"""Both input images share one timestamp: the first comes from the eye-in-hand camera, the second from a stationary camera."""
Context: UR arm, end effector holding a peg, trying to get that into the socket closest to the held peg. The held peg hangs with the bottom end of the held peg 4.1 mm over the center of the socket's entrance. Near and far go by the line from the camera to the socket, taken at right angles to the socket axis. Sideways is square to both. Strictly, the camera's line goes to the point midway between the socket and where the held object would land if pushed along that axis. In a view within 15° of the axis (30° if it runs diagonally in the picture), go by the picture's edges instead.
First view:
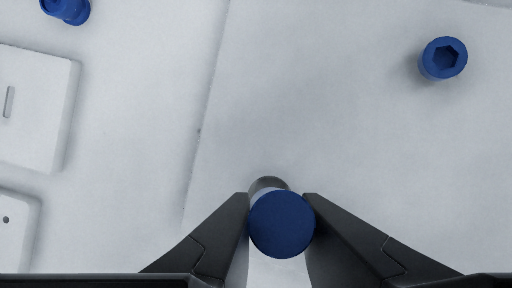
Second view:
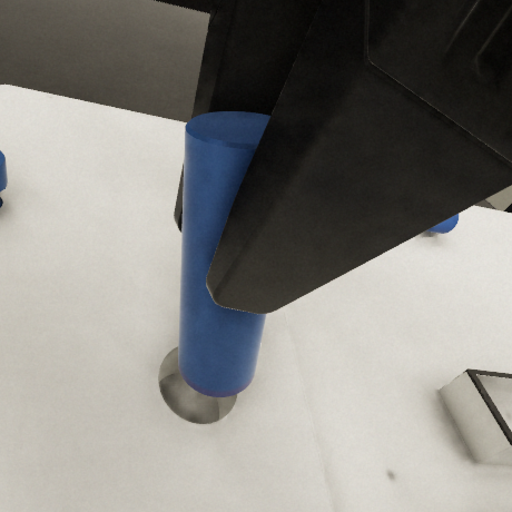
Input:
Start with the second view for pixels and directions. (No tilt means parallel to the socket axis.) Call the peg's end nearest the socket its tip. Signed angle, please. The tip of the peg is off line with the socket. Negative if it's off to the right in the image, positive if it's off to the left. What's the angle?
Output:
-14.2°
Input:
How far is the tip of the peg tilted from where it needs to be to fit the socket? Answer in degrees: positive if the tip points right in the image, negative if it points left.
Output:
+14.2°
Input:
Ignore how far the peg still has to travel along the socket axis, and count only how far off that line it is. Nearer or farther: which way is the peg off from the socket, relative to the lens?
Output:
Farther
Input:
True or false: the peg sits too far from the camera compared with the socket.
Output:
True
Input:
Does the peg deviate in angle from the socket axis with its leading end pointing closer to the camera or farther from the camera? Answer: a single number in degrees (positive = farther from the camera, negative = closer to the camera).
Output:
-3.2
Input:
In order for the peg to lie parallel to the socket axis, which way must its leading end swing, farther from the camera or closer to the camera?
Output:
farther
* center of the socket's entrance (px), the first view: (269, 198)
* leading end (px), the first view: (270, 209)
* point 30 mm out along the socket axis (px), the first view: (253, 216)
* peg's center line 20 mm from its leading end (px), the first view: (274, 213)
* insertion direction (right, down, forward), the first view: [0.20, -0.04, 0.98]
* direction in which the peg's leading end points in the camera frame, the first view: [-0.01, 0.10, 0.99]
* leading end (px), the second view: (216, 362)
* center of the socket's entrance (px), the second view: (198, 380)
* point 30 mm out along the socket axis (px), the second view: (244, 290)
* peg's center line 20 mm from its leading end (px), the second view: (224, 289)
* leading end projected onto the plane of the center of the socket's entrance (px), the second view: (211, 372)
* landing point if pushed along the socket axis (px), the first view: (272, 207)
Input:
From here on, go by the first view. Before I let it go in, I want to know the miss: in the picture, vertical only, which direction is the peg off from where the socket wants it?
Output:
Down
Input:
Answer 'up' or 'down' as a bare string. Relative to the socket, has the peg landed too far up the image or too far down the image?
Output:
down
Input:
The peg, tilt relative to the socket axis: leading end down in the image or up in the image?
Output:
down
